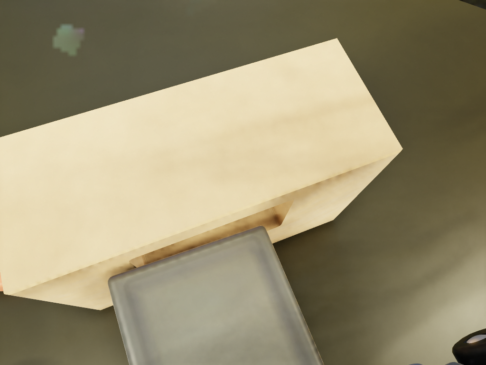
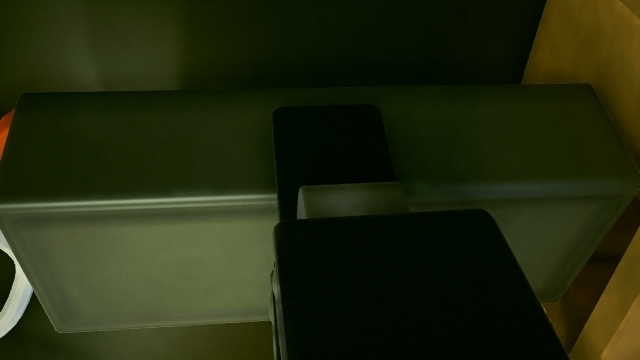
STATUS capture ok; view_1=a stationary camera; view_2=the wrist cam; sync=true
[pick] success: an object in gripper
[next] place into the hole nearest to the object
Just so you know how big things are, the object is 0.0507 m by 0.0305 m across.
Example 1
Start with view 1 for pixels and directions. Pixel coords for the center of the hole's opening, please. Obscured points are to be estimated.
(215, 240)

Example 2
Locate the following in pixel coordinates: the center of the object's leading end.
(187, 259)

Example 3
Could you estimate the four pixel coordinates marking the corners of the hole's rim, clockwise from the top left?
(127, 260), (295, 198), (280, 225), (148, 276)

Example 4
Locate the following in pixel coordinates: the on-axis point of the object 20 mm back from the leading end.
(207, 317)

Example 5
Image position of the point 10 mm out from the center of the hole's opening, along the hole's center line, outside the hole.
(226, 268)

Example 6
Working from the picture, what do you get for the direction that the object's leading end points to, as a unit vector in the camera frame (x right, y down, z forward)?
[-0.37, -0.87, 0.32]

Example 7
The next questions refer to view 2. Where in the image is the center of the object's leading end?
(575, 199)

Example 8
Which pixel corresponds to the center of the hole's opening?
(574, 241)

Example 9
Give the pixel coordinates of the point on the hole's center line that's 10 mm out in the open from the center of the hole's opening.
(536, 243)

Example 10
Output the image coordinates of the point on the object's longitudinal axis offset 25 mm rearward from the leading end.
(476, 203)

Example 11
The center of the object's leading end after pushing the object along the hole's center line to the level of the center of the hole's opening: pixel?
(581, 199)

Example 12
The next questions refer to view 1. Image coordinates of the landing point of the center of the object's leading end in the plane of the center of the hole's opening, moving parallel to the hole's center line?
(185, 254)

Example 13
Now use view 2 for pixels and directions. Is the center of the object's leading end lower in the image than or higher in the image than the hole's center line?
higher

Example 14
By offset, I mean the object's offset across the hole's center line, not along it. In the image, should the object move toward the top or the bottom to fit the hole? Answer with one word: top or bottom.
bottom

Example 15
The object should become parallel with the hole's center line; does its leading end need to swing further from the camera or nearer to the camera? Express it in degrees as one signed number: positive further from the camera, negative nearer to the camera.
0

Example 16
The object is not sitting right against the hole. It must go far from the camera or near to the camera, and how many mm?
Far from the camera, by 5.1 mm.

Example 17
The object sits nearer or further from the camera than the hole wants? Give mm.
Nearer, 5.1 mm.

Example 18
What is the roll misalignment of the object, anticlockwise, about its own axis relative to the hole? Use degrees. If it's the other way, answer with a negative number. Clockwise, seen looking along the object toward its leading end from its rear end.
-9

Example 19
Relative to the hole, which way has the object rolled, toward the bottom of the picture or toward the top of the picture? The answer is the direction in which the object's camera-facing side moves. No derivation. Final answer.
down

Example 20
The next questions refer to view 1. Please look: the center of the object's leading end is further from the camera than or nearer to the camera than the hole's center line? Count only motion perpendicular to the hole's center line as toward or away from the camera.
further

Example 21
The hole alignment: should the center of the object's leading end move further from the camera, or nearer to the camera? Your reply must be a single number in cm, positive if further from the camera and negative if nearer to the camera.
-0.38
